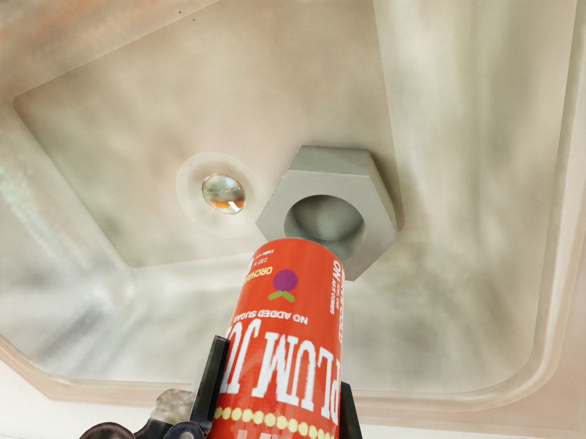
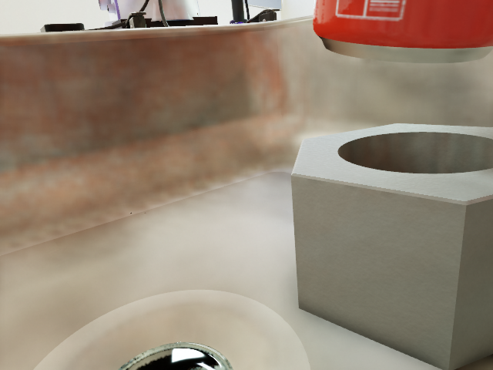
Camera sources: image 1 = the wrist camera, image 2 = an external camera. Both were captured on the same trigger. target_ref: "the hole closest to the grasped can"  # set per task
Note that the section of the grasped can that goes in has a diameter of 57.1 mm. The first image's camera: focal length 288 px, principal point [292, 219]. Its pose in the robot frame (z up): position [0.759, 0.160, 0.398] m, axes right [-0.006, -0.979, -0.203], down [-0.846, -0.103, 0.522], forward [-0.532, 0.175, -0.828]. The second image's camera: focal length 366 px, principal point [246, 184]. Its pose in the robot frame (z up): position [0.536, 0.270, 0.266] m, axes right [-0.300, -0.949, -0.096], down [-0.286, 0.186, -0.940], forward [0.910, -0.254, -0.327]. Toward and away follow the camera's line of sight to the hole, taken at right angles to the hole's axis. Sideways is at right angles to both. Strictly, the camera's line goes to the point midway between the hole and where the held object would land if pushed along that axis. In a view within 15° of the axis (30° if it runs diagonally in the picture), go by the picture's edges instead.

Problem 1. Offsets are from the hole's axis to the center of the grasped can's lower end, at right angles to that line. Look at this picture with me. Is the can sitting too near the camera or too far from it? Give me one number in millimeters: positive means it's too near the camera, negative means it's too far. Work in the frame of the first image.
-4 mm
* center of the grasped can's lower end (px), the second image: [400, 49]
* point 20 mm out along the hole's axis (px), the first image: [320, 248]
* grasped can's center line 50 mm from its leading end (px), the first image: [283, 342]
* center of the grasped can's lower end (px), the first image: [298, 263]
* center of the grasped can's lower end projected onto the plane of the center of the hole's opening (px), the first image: [307, 231]
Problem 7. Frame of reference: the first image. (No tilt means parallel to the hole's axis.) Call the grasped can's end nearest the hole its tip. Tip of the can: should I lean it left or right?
Right.
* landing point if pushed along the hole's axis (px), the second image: [396, 155]
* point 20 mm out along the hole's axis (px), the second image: [422, 93]
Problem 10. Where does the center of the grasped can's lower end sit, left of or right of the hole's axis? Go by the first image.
left
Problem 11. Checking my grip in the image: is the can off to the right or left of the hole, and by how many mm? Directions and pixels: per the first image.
Left, 11 mm
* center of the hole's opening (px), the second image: [419, 148]
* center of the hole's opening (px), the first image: [323, 231]
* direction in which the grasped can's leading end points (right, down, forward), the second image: [0.00, 0.87, 0.49]
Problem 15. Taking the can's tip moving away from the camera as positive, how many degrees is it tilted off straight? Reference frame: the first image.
-11°
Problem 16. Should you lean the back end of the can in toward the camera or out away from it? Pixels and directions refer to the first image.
toward
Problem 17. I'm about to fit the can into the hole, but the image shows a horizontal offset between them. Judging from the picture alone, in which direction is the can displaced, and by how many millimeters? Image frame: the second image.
Left, 8 mm.
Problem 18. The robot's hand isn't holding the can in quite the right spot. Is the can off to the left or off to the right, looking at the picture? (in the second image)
It's off to the left.
